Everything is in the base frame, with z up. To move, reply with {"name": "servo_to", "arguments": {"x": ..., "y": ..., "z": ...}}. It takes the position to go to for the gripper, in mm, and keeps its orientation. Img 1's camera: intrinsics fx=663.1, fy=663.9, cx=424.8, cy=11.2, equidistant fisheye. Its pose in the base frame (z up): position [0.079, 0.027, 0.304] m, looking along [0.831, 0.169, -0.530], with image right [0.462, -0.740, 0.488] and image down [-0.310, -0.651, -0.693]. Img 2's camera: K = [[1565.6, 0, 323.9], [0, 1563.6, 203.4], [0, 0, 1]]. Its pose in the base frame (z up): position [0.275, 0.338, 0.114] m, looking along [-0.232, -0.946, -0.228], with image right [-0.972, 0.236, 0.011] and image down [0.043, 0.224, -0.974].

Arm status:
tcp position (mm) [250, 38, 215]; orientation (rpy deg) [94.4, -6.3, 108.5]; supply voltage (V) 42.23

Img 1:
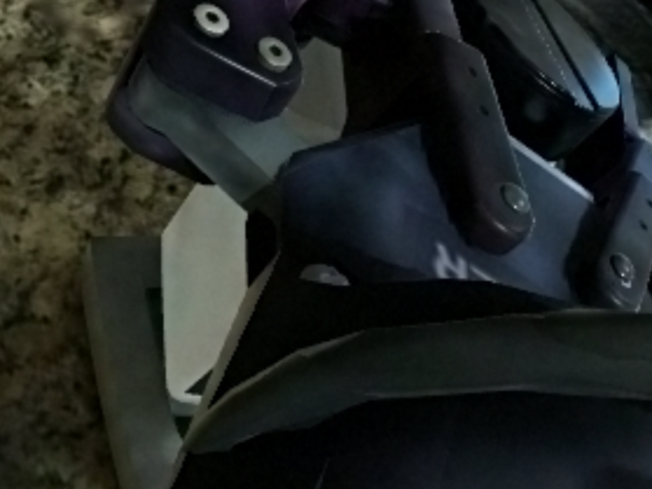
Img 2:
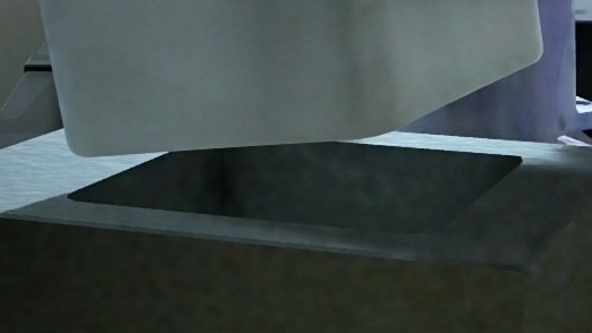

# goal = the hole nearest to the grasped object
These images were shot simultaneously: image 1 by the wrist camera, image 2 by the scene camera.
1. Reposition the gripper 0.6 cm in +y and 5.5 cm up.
{"name": "servo_to", "arguments": {"x": 250, "y": 44, "z": 270}}

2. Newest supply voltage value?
42.23 V

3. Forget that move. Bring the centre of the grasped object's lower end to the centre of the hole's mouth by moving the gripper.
{"name": "servo_to", "arguments": {"x": 250, "y": 34, "z": 200}}
